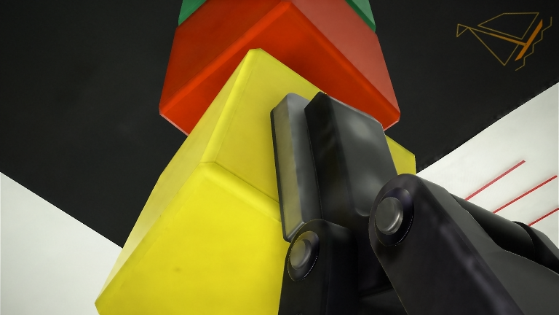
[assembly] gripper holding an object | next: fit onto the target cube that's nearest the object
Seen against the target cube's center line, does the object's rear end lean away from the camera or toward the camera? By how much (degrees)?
5° toward

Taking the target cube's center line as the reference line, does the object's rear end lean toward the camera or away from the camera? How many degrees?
5° toward

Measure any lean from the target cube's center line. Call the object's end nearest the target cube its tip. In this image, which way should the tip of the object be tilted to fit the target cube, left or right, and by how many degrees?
Left, 9 degrees

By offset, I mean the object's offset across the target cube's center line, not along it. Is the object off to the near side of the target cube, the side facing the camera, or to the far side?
far

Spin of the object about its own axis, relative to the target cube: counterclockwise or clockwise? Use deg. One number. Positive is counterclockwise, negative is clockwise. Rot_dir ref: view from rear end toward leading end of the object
14

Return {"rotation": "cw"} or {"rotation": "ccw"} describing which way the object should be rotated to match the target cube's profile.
{"rotation": "cw"}

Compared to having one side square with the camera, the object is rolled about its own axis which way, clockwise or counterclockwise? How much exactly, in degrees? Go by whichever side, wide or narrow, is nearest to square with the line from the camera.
23° clockwise

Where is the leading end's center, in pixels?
[283, 165]

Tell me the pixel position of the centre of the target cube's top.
[281, 118]

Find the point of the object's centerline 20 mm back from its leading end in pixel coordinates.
[271, 214]

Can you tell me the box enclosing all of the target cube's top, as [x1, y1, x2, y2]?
[157, 4, 402, 206]

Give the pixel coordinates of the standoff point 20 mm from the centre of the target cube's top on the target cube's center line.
[282, 164]

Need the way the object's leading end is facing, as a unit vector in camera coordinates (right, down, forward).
[0.14, -0.56, 0.82]

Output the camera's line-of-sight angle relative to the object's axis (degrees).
36

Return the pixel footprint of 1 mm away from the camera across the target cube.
2.9

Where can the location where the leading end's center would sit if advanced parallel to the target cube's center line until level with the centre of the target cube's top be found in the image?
[281, 124]

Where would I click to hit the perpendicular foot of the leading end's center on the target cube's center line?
[282, 158]
